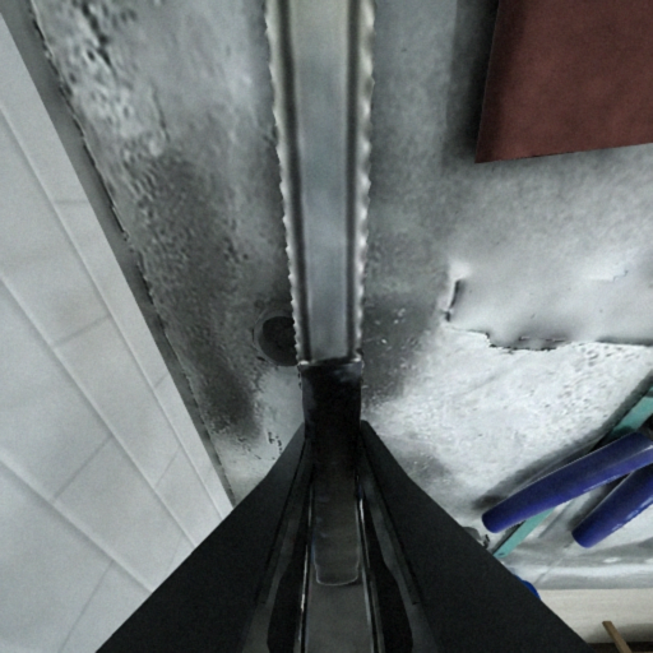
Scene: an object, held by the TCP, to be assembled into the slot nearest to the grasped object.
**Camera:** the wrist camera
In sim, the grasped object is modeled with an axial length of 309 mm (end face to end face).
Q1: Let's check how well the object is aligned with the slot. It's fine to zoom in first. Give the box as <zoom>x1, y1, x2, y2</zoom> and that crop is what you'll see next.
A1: <zoom>230, 490, 390, 650</zoom>
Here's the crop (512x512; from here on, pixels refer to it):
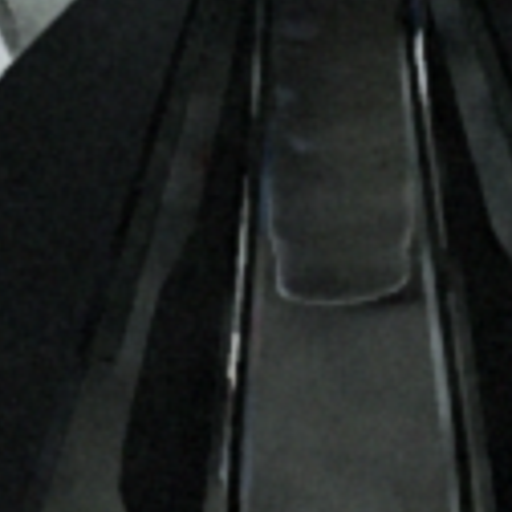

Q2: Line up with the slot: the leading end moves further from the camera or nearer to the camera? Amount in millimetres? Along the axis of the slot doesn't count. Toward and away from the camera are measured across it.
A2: 8.3 mm further

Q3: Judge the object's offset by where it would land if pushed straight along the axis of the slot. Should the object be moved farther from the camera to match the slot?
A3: Yes

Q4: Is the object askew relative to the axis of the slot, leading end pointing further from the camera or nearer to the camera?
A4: Nearer

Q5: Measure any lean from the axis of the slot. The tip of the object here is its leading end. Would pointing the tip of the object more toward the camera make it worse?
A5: Yes

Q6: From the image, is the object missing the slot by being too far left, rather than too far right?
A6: Yes

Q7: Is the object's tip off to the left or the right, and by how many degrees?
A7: The right, 2°

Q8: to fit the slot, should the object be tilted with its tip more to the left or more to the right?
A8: left

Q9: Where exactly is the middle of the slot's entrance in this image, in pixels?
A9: [390, 259]

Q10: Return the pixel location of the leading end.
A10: [342, 283]

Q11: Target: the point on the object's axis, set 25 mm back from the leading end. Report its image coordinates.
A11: [340, 199]

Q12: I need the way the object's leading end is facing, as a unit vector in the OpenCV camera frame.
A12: [0.03, 0.91, 0.41]

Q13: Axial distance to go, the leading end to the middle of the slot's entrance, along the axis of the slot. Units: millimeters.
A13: 14.8 mm

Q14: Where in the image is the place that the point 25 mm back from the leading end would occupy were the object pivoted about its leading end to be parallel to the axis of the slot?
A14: [343, 215]
